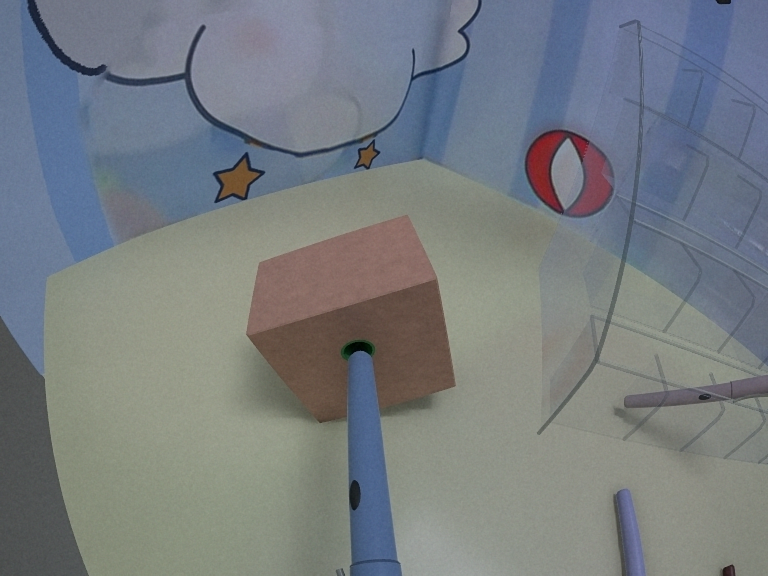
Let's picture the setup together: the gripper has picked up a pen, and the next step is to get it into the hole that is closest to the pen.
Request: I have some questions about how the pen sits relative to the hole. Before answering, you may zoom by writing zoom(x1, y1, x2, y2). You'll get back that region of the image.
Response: zoom(240, 270, 440, 470)
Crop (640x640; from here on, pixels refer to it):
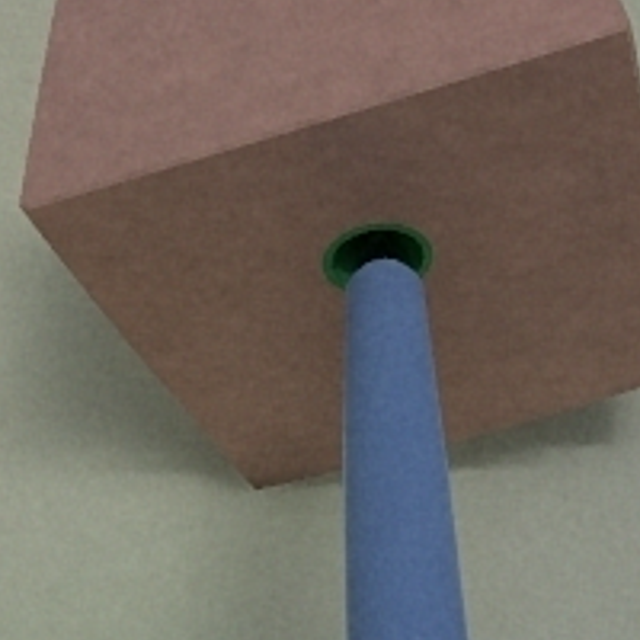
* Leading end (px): (384, 280)
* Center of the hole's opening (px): (377, 260)
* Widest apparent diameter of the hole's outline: 94 px
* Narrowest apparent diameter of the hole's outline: 60 px
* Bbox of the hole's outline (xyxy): [331, 229, 424, 290]
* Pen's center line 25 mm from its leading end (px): (392, 425)
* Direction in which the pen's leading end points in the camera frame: [-0.09, -0.51, 0.86]
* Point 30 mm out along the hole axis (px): (406, 440)
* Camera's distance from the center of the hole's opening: 15.9 cm
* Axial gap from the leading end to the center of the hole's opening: 10 mm
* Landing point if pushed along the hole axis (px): (375, 222)
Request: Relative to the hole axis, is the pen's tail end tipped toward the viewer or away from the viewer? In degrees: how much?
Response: 9 degrees toward
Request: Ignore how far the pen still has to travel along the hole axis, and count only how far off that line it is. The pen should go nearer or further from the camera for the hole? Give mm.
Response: Further, 8 mm.
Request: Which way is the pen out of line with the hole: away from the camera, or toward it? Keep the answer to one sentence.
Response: It is out of line toward the camera.
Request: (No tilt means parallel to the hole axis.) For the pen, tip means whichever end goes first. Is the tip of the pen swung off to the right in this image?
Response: Yes.
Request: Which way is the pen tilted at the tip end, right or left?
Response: Right
